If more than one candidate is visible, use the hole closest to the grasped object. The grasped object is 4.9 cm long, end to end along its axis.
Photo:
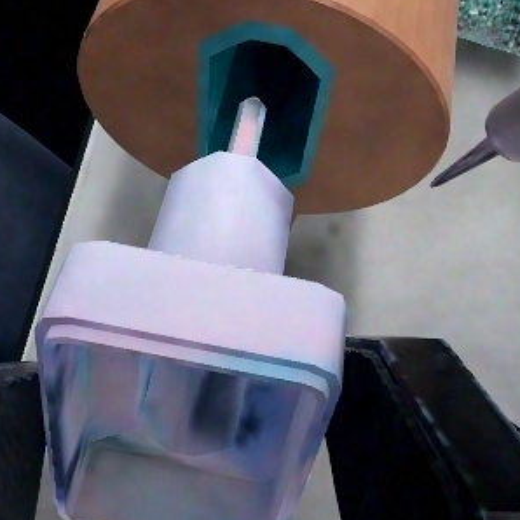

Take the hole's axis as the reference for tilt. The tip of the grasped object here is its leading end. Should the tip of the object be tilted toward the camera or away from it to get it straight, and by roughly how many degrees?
Toward the camera, 13.5°

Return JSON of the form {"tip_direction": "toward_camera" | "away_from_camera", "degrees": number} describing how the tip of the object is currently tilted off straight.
{"tip_direction": "away_from_camera", "degrees": 13.5}

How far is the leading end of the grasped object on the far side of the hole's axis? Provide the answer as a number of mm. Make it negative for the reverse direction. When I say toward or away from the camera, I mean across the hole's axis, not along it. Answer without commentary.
+0.4

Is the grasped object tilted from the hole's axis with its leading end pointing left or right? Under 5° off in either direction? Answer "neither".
neither

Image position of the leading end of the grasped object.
(246, 150)

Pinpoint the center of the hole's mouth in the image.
(258, 119)

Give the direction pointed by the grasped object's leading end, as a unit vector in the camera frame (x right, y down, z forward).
[0.13, -0.65, 0.75]

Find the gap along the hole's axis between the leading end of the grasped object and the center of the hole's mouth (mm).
5.7 mm

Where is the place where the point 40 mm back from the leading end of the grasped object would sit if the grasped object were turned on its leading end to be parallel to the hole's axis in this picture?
(178, 421)

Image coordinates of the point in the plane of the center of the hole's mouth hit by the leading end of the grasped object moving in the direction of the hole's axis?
(253, 120)
